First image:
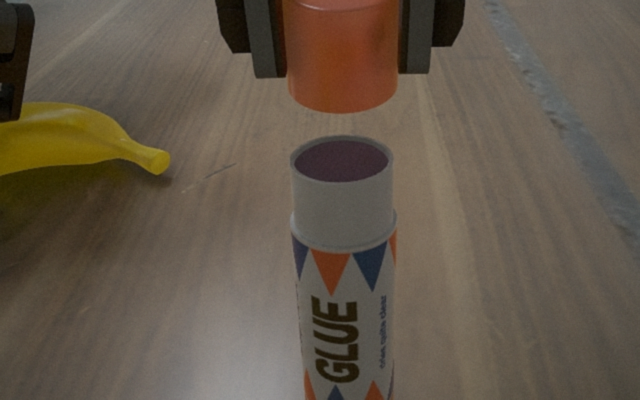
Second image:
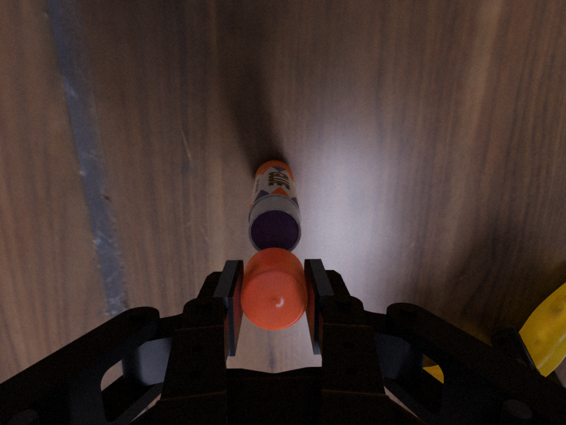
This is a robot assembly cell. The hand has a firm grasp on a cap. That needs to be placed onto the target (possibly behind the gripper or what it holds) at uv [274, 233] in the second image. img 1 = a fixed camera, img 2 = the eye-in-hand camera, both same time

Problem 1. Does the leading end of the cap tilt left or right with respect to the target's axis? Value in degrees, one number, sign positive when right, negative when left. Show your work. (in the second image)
Leading end at [274, 276]
20 mm back along its center line: [274, 295]
If it were straight, that would be at [274, 301]
The difference has a component of 0.3 px left
At about 2.5 px/mm, that's 0.3 / 2.5 = 0.1 mm
Its back end leans asin(0.1 / 20) = 0° that way
Answer: 0
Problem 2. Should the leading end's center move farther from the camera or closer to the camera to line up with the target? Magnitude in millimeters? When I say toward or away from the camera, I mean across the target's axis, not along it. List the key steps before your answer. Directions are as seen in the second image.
The second image: leading end at [274, 276], target at [274, 233]
The first image: leading end at [342, 84], target at [341, 157]
Let g be the gap along the axis, d the offset away from the second image's camera, and s the offset to the right in the second image
s ≈ -0.4 mm
In the second image it looks 19.3 mm out along the axis: 0.41 g + 0.91 d = 19.3
In the first image it looks 18.1 mm out along the axis: 0.88 g + 0.48 d + 0.02 s = 18.1
Solving: g = 11.9 mm, d = 15.8 mm
Answer: 15.8 mm closer
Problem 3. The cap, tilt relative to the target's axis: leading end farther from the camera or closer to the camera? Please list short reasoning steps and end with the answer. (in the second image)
If it were straight, the cap would be seen about 30° from end-on
It's seen about 22° from end-on
Its back end leans 30 - 22 = 8° closer to the camera, so its leading end points farther from the camera
Answer: farther
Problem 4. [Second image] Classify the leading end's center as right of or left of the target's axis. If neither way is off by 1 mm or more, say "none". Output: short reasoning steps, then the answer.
Leading end at [274, 276], target at [274, 233]
Gap along the axis ≈ 12.0 mm
Pushed straight on, it lands at [274, 263]
Its miss has a component of 0.9 px left
Scale that way ≈ 2.11 px/mm
Offset = 0.9 / 2.11 = 0.4 mm
Answer: none
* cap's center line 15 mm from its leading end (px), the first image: [341, 27]
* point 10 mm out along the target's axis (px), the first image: [339, 118]
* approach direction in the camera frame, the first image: [0.05, 0.85, 0.53]
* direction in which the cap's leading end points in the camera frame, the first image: [0.05, 0.76, 0.65]
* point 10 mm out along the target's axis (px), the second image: [275, 242]
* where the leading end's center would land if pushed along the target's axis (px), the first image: [343, 127]
